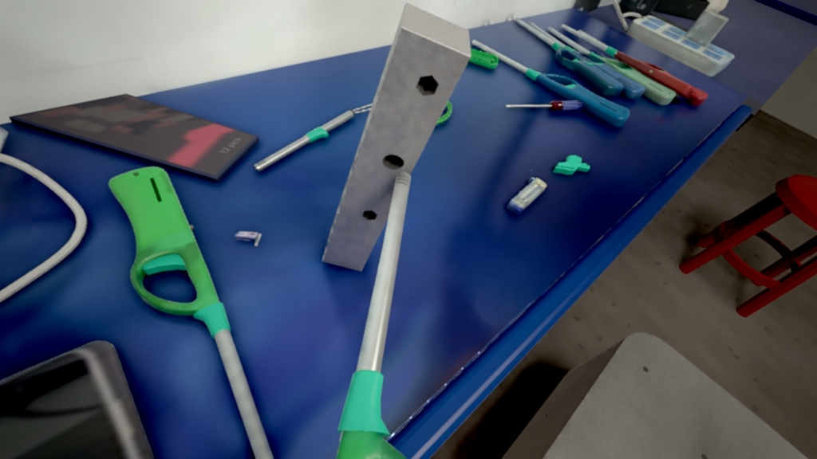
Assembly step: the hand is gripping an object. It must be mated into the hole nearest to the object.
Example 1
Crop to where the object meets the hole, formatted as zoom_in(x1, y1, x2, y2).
zoom_in(380, 130, 480, 230)
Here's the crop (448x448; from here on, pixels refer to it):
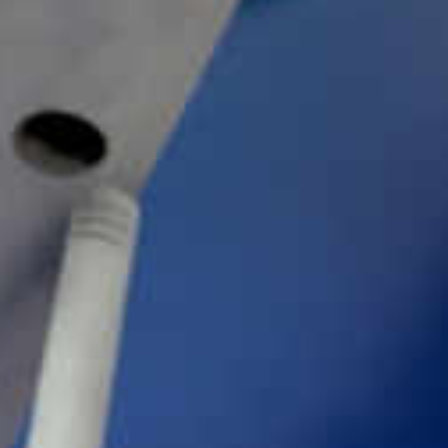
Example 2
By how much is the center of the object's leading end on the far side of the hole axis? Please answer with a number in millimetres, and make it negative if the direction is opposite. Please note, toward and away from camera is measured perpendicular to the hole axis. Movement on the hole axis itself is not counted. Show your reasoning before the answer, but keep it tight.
Leading end at (108, 203), hole at (61, 143)
Gap along the axis ≈ 2.9 mm
Pushed straight in, it lands at (109, 187)
Its miss has a component of 37.1 px away from the camera
Scale that way ≈ 6.17 px/mm
Offset = 37.1 / 6.17 = 6.0 mm
So: 6.0
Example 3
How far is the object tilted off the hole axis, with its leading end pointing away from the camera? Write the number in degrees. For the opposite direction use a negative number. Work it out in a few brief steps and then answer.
If it were straight, the object would be seen about 42° from end-on
It's seen about 43° from end-on
Its rear end leans 43 - 42 = 1° away from the camera, so its leading end points towards the camera
So: -1
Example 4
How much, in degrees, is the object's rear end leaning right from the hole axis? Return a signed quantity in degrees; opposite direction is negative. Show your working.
Leading end at (108, 203)
30 mm back along its center line: (83, 383)
If it were straight, that would be at (88, 380)
The difference has a component of 4.2 px left
At about 8.82 px/mm, that's 4.2 / 8.82 = 0.5 mm
Its rear end leans asin(0.5 / 30) = 1° that way, so its leading end points right
So: -1
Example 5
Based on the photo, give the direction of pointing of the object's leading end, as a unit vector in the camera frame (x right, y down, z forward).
[0.09, -0.78, 0.62]
